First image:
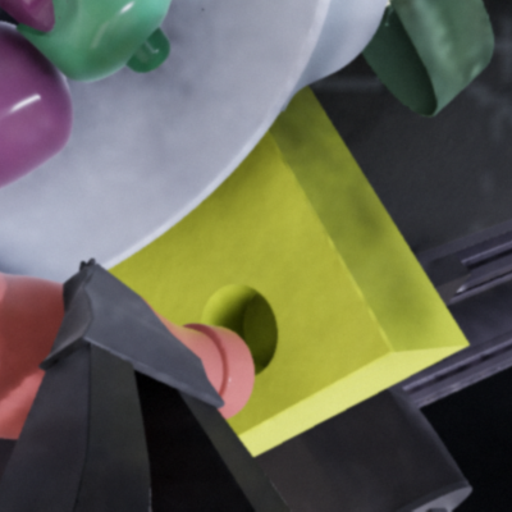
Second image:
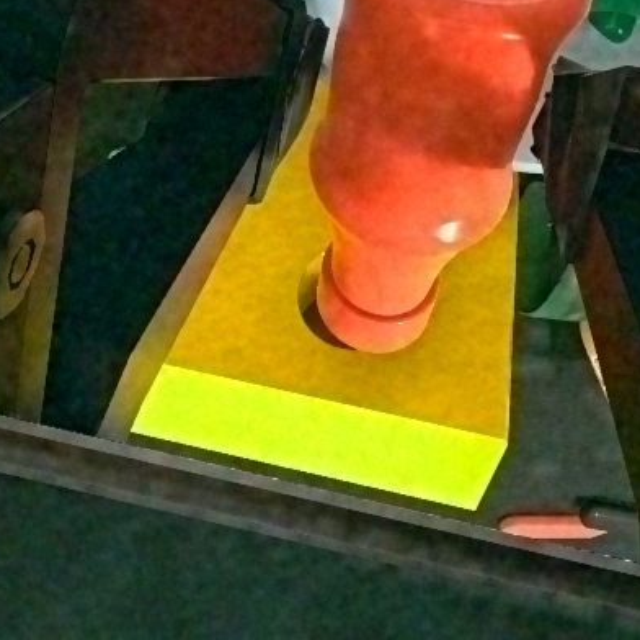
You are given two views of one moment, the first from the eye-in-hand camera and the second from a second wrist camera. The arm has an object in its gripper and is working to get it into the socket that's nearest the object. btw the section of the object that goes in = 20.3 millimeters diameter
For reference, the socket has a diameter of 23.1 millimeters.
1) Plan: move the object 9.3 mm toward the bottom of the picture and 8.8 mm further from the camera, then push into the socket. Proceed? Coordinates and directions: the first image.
Not yet. That move goes the wrong way. Tilt the object's back end 7° toward the bottom of the picture, pivoting on its leading end. Shift the object 9.3 mm toward the top of the picture and 8.8 mm further from the camera. Then push it straight in.
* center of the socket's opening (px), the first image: (237, 331)
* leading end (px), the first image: (218, 373)
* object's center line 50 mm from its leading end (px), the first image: (46, 358)
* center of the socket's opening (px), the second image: (353, 294)
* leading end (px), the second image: (372, 302)
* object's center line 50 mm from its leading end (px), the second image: (428, 94)
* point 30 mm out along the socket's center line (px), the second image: (364, 209)
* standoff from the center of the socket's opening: 20.1 mm
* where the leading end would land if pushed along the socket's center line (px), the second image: (364, 355)
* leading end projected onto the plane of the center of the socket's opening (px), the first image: (272, 367)

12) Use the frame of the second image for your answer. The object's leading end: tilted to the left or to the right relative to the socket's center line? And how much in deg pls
left, 4°
